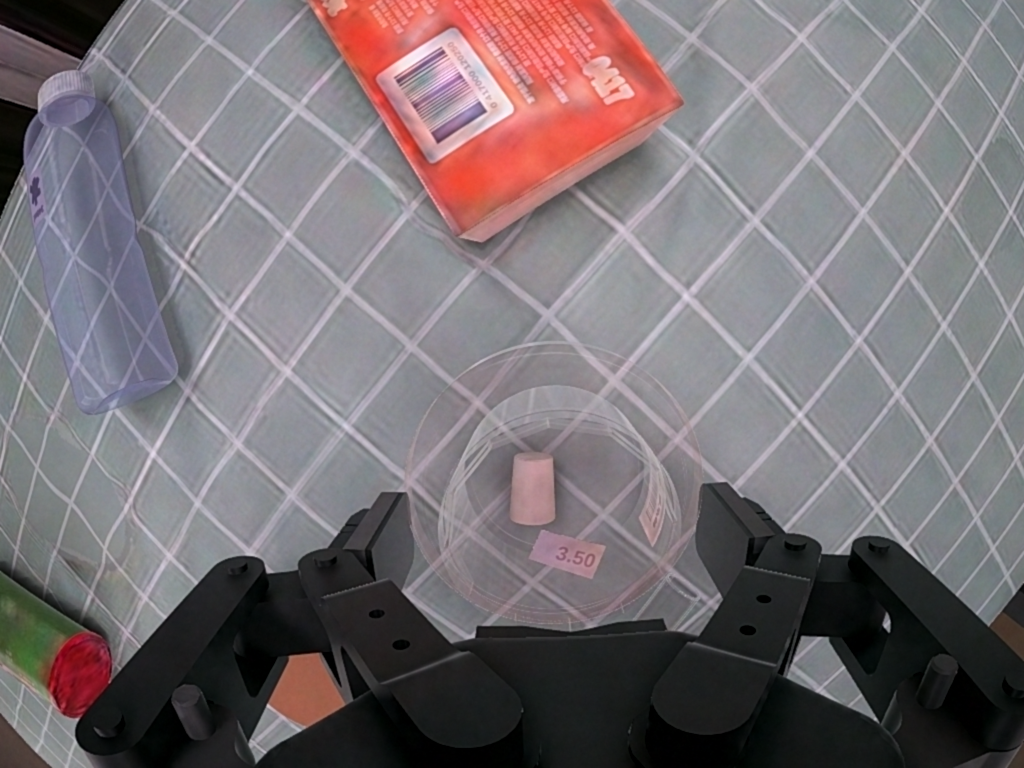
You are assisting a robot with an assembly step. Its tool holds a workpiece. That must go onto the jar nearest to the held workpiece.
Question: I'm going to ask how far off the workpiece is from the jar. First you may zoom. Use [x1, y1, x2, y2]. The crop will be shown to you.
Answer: [350, 208, 910, 768]
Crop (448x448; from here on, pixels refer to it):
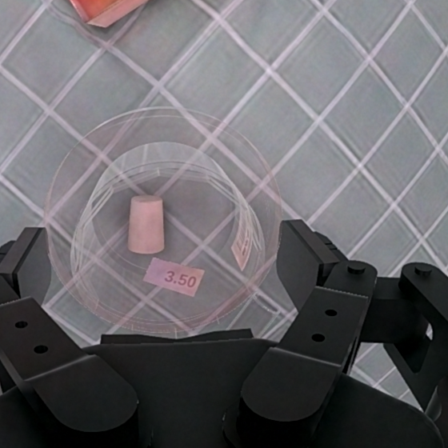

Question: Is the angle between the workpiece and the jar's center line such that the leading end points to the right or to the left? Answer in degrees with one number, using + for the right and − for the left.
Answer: 0

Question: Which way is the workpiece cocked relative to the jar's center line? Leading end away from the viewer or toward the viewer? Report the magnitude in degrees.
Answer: 0°

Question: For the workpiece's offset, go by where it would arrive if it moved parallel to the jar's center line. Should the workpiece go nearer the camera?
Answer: No

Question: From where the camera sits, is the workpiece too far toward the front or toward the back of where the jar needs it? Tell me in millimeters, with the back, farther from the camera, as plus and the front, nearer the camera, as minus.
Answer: -21.9 mm
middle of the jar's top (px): [168, 264]
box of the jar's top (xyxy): [75, 173, 260, 339]
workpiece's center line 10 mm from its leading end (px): [164, 232]
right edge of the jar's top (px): [261, 252]
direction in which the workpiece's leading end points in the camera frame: [0.04, -0.16, 0.99]
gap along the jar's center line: 10.4 mm
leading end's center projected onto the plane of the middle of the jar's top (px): [162, 212]
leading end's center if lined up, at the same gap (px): [169, 276]
